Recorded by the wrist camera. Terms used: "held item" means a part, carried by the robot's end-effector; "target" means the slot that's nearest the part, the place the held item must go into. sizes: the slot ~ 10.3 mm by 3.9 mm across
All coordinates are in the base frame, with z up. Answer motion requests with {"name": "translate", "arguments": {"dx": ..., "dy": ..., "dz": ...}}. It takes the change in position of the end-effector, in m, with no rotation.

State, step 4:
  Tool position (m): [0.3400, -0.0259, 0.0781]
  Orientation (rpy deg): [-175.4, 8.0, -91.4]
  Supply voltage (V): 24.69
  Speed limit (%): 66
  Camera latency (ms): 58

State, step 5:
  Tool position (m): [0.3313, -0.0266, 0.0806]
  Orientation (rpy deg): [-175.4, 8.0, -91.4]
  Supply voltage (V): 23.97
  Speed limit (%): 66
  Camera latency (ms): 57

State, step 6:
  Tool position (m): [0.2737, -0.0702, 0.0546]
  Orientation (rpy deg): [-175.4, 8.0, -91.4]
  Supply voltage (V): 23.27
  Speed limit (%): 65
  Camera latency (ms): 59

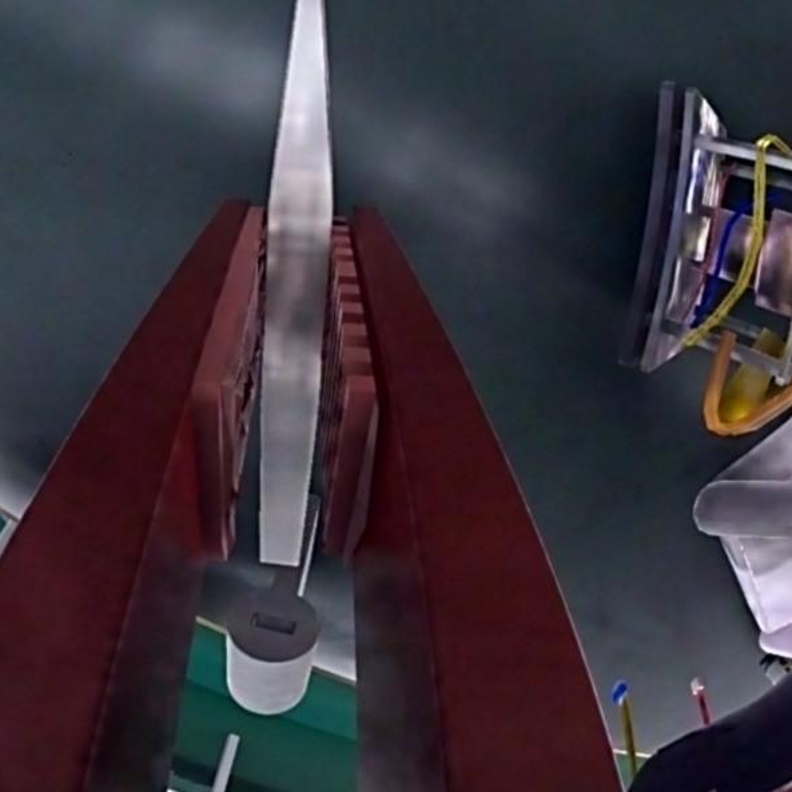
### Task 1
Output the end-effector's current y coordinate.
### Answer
-0.0702
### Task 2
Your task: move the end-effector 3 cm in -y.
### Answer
{"name": "translate", "arguments": {"dx": 0.0000, "dy": -0.0300, "dz": 0.0000}}
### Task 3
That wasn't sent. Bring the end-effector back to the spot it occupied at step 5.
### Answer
{"name": "translate", "arguments": {"dx": 0.0576, "dy": 0.0436, "dz": 0.0260}}
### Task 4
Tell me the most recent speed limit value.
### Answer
65%
